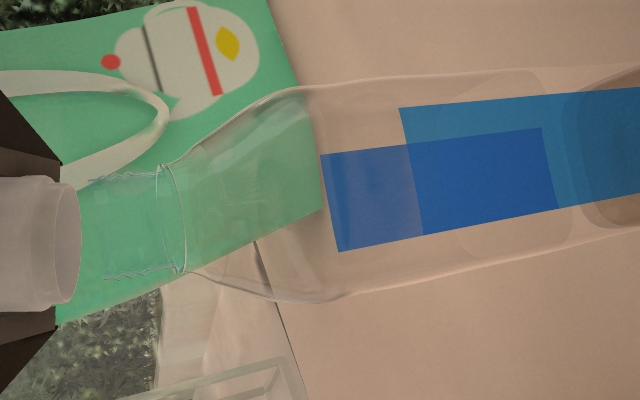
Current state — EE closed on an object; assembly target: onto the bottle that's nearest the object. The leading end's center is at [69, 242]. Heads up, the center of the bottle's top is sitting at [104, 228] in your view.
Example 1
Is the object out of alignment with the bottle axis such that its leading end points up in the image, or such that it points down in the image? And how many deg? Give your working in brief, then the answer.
Leading end at [69, 242]
10 mm back along its center line: [24, 242]
If it were straight, that would be at [23, 249]
The difference has a component of 6.5 px up in the image
At about 4.21 px/mm, that's 6.5 / 4.21 = 1.5 mm
Its tail end leans asin(1.5 / 10) = 9° that way, so its leading end points down in the image
Answer: 9 degrees down
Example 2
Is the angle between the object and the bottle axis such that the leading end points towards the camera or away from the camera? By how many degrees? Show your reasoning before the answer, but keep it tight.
If it were straight, the object would be seen about 89° from end-on
It's seen about 102° from end-on
Its tail end leans 102 - 89 = 13° away from the camera, so its leading end points towards the camera
Answer: 13 degrees towards
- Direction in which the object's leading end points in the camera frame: [0.98, 0.00, 0.18]
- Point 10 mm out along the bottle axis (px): [61, 235]
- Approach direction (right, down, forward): [0.90, -0.14, 0.41]
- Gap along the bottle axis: 8.6 mm
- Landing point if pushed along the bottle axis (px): [106, 236]
